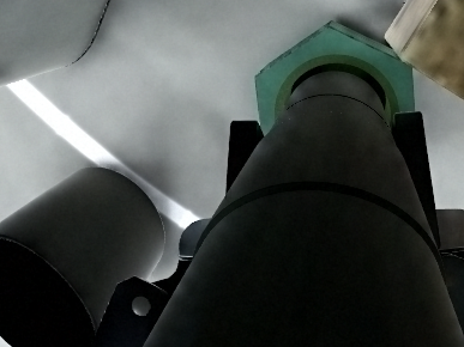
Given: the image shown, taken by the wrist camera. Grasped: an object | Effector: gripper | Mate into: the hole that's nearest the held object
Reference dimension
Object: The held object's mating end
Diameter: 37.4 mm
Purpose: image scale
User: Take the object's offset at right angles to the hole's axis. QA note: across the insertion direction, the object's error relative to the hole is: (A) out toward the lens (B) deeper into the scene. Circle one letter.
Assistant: B
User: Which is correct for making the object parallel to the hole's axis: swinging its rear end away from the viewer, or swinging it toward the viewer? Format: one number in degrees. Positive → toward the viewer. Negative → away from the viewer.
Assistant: -2
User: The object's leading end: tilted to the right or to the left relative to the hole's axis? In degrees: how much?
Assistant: 0 deg
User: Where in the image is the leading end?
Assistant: (334,119)
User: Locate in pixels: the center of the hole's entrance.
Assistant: (336,116)
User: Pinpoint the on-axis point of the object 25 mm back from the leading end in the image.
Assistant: (332,138)
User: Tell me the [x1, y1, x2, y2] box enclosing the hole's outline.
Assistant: [283, 63, 390, 166]
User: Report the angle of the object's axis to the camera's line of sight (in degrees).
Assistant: 14
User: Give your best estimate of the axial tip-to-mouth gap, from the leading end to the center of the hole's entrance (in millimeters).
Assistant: 2
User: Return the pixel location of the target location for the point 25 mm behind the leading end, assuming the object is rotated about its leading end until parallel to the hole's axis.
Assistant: (332,139)
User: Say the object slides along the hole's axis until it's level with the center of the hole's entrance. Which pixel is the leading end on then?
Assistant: (334,118)
